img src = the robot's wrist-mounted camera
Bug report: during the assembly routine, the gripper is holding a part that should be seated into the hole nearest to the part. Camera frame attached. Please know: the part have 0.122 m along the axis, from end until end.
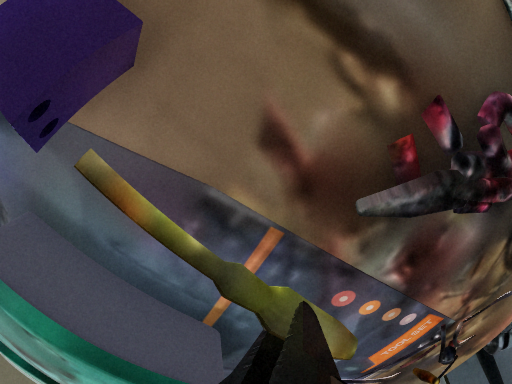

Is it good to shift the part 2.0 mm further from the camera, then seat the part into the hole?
Yes. It's already straight, so go ahead.

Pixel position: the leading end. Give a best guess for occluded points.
(81, 156)

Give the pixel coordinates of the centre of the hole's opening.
(39, 111)

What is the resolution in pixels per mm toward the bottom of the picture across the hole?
3.6

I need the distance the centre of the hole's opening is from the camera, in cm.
7.6 cm

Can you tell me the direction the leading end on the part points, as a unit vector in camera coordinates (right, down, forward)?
[-0.69, -0.65, -0.31]

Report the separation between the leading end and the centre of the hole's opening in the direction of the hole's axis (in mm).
20.4 mm

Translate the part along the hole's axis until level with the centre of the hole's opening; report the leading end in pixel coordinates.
(37, 108)
